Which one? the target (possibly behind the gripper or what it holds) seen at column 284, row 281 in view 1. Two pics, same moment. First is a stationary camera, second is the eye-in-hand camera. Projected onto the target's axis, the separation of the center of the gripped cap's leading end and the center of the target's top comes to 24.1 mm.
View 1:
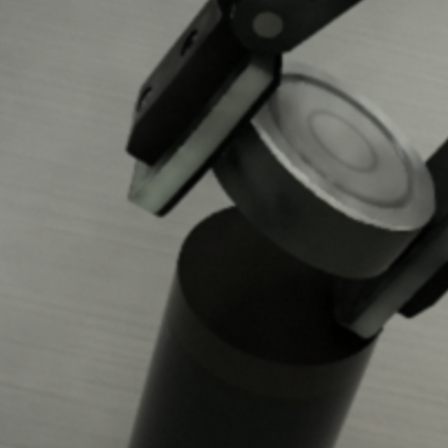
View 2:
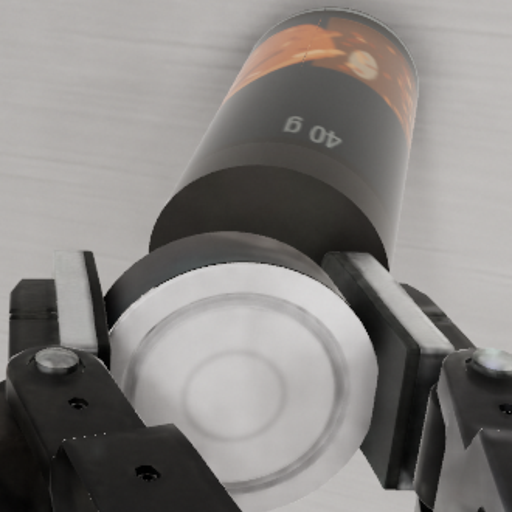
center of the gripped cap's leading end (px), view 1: (300, 191)
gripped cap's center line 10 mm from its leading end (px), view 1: (333, 152)
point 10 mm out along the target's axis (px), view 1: (296, 244)
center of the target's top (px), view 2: (263, 272)
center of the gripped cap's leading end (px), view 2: (218, 355)
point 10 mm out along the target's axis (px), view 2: (252, 304)
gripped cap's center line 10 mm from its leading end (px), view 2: (230, 387)
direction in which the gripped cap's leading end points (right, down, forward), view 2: [0.02, -0.35, 0.94]
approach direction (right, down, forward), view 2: [0.38, -0.48, 0.79]
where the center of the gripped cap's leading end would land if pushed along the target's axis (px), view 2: (248, 274)
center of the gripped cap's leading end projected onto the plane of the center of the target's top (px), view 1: (270, 282)
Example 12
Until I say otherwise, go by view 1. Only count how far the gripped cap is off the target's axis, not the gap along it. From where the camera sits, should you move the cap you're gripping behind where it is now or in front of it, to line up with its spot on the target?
Behind
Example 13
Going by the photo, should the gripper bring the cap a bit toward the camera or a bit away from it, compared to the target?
A bit away from the camera, 1.4 mm.
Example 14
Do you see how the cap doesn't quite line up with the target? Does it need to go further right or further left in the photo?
It needs to go further right.
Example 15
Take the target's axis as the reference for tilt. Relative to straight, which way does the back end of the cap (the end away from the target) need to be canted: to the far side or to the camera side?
Camera side
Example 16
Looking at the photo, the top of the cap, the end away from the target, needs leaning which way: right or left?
left
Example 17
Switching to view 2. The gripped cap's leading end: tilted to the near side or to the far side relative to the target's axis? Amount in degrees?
15° to the far side
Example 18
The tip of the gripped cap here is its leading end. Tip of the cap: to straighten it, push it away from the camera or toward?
Toward
